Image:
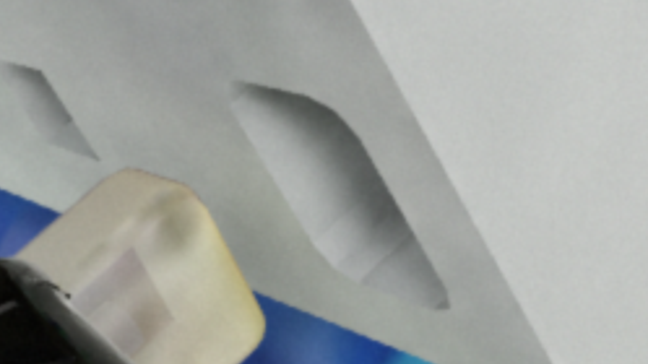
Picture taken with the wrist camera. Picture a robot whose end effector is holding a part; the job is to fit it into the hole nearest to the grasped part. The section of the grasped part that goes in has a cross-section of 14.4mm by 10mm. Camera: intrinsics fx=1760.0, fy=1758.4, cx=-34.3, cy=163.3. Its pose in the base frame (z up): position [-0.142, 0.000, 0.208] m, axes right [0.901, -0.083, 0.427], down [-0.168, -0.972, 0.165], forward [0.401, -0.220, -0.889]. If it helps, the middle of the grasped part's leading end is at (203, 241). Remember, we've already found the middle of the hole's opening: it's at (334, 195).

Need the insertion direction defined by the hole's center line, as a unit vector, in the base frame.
[0.86, 0.51, 0.00]

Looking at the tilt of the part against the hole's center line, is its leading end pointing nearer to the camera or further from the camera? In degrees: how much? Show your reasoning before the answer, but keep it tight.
If it were straight, the part would be seen about 72° from end-on
It's seen about 69° from end-on
Its tail end leans 72 - 69 = 3° nearer to the camera, so its leading end points further from the camera
Answer: Further, 3 degrees

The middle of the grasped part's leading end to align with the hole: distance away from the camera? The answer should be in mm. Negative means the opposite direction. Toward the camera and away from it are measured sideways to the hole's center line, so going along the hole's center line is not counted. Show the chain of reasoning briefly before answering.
Leading end at (203, 241), hole at (334, 195)
Gap along the axis ≈ 7.1 mm
Pushed straight in, it lands at (273, 176)
Its miss has a component of 30.6 px further from the camera
Scale that way ≈ 5.29 px/mm
Offset = 30.6 / 5.29 = 5.8 mm
Answer: -5.8

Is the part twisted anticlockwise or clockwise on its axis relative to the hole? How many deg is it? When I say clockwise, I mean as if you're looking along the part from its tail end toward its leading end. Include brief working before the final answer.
Across its leading end, its midline runs from (160, 163) to (243, 314)
Matched to the hole, that would run from (157, 162) to (246, 315)
So it's rolled about 3° clockwise
Answer: Clockwise, 3 degrees

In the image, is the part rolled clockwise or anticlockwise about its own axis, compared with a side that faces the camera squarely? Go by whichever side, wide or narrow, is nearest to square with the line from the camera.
Clockwise

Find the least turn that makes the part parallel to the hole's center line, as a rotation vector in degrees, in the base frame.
[1, -2, 2]

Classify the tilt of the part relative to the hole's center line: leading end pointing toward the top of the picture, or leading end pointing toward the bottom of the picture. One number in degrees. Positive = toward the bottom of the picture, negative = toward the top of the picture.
1
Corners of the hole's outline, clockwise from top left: (209, 73), (339, 102), (465, 322), (330, 273)
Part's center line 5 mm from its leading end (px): (152, 286)
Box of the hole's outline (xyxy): [209, 73, 465, 322]
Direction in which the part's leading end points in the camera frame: [0.73, -0.61, 0.29]
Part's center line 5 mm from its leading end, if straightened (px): (152, 287)
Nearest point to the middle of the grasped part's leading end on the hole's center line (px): (261, 263)
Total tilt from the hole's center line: 3 degrees
